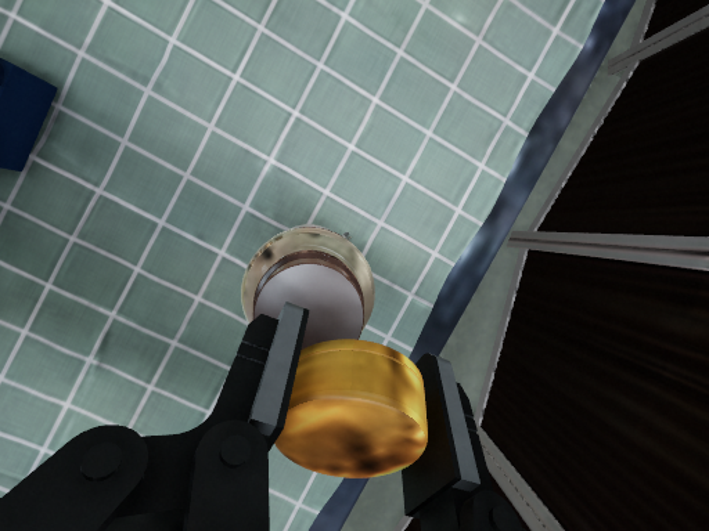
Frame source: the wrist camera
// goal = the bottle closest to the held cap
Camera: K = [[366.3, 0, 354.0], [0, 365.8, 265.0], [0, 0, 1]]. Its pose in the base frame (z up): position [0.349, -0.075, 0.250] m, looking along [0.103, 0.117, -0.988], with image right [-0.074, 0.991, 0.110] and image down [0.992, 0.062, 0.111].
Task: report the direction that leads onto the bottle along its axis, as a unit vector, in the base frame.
[0.00, 0.00, -1.00]
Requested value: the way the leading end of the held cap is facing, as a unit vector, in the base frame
[-0.51, 0.11, -0.85]
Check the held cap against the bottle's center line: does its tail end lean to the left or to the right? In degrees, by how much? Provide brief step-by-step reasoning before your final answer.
Leading end at (351, 386)
10 mm back along its center line: (349, 419)
If it were straight, that would be at (355, 403)
The difference has a component of 7.8 px to the left
At about 3.9 px/mm, that's 7.8 / 3.9 = 2.0 mm
Its tail end leans asin(2.0 / 10) = 12° that way, so its leading end points to the right
Answer: 12° left
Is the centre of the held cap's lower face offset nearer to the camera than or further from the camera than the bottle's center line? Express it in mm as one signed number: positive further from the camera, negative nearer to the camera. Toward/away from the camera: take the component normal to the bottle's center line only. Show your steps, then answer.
Leading end at (351, 386), bottle at (309, 318)
Gap along the axis ≈ 13.5 mm
Pushed straight on, it lands at (347, 367)
Its miss has a component of 54.9 px further from the camera
Scale that way ≈ 3.08 px/mm
Offset = 54.9 / 3.08 = 17.8 mm
Answer: 17.8
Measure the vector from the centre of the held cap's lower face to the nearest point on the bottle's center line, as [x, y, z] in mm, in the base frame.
[-15.6, -13.0, 0.0]
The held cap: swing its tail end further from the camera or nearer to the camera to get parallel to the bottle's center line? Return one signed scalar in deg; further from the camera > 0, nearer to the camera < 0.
-30
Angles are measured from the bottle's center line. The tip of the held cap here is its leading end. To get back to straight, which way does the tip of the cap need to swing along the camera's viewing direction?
Away from the camera
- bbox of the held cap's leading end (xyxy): [281, 338, 423, 424]
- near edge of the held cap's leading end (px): (339, 338)
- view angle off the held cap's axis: 55°
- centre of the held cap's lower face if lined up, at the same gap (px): (308, 330)
